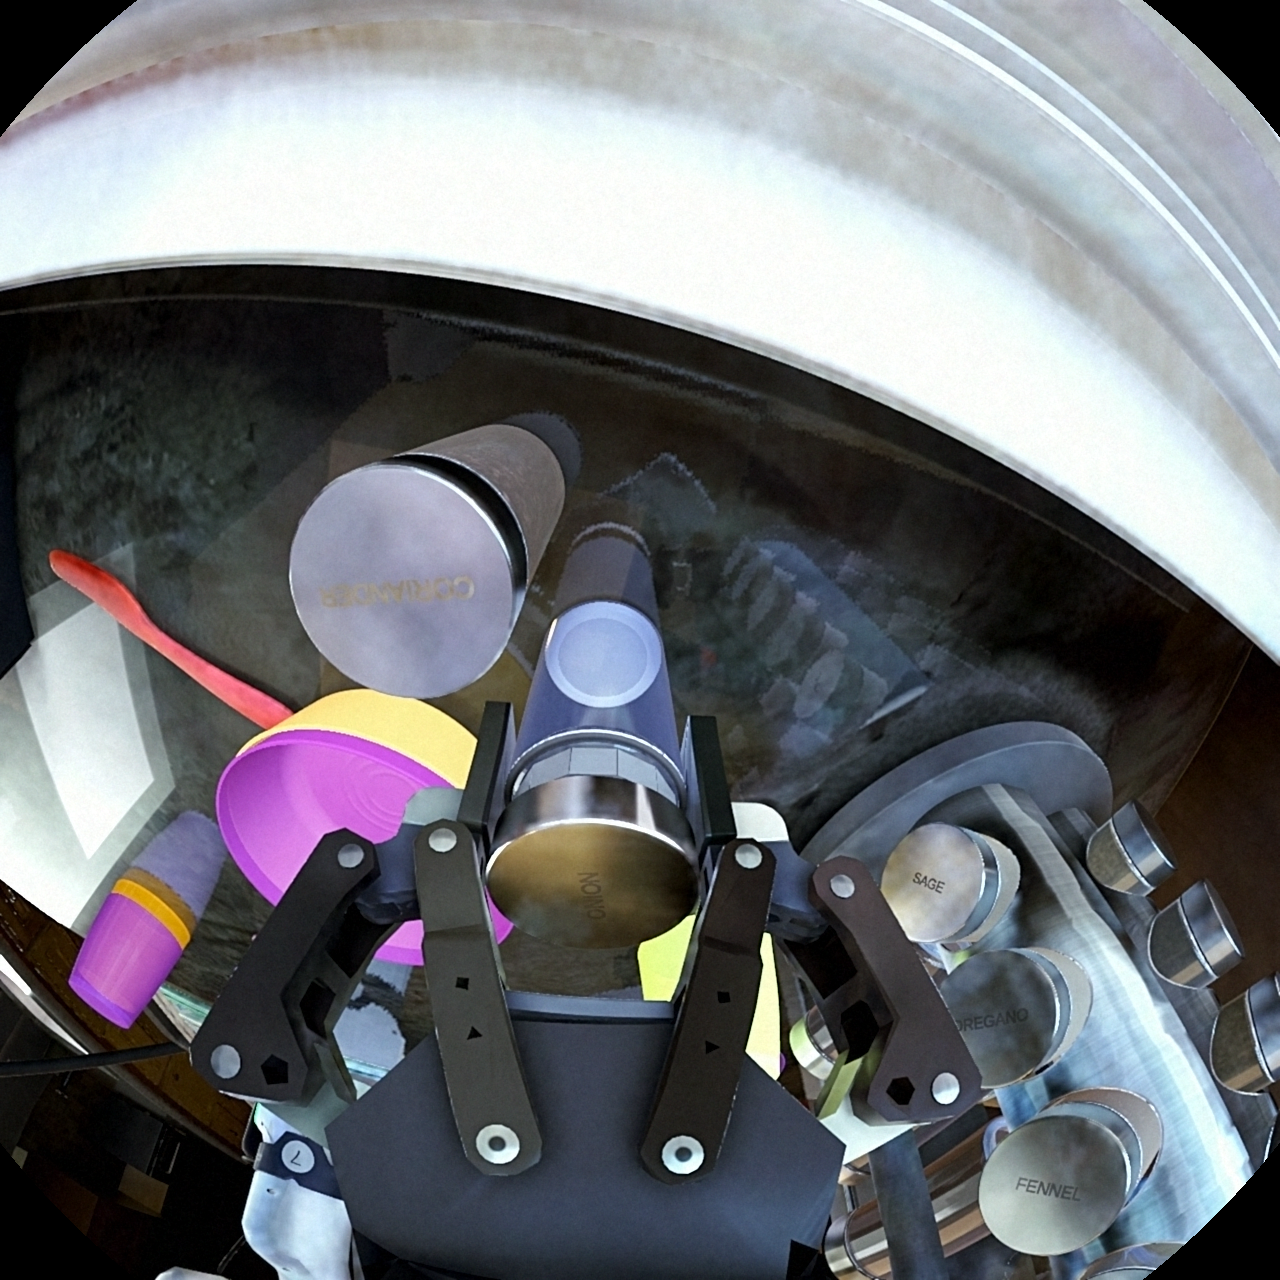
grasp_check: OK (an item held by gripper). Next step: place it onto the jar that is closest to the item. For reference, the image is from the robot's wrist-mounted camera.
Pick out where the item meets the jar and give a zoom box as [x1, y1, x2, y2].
[470, 700, 750, 980]
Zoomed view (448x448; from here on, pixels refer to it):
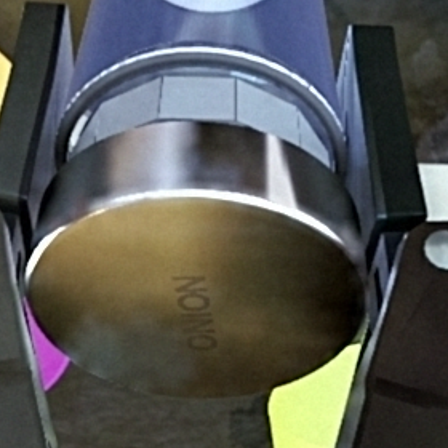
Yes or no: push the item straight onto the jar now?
Yes. It's lined up and straight, so push it straight on.
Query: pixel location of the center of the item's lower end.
(198, 240)
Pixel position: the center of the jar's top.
(198, 219)
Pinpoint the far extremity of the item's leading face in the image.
(195, 332)
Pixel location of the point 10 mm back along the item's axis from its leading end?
(196, 297)
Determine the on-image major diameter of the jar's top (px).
269 px
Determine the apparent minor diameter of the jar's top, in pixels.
184 px
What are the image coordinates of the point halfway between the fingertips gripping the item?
(207, 43)
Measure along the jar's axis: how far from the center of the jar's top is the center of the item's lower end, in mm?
4 mm
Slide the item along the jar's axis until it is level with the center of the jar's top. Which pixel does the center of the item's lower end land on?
(199, 219)
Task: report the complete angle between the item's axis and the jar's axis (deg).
1°
